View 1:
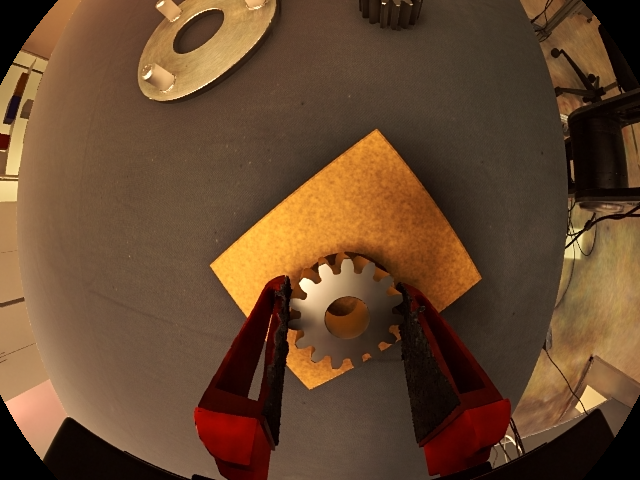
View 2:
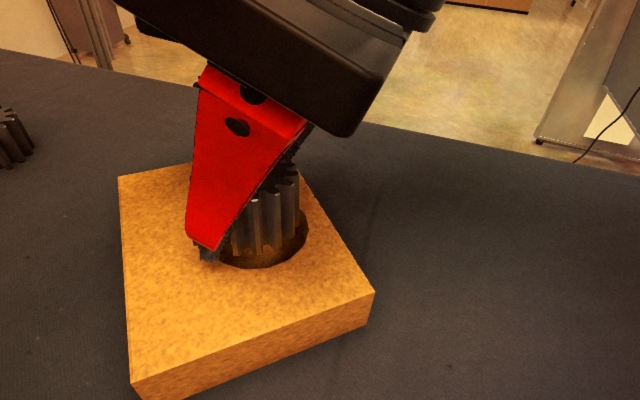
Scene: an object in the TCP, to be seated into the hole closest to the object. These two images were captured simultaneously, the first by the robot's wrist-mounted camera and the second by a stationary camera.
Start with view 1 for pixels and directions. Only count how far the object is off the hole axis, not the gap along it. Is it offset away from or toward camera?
Toward
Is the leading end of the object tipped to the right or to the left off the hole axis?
left
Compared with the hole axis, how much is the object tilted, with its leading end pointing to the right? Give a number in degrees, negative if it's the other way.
-8.7
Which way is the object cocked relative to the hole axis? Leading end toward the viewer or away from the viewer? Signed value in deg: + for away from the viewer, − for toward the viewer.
+5.1
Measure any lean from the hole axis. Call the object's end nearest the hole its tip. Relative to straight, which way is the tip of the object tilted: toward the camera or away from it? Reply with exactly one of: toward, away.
away
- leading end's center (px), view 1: (340, 299)
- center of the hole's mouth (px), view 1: (347, 300)
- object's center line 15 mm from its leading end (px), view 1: (344, 309)
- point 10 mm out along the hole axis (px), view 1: (346, 308)
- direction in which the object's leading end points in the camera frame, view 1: [-0.01, -0.02, 1.00]
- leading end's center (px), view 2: (250, 224)
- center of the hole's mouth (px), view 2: (257, 227)
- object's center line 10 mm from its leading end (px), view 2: (248, 204)
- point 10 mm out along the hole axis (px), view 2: (255, 211)
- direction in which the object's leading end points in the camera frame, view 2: [-0.03, 0.85, 0.53]
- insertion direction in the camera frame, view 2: [-0.06, 0.74, 0.67]
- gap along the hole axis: 4 mm
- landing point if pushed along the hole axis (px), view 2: (251, 230)
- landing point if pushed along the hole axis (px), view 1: (341, 296)
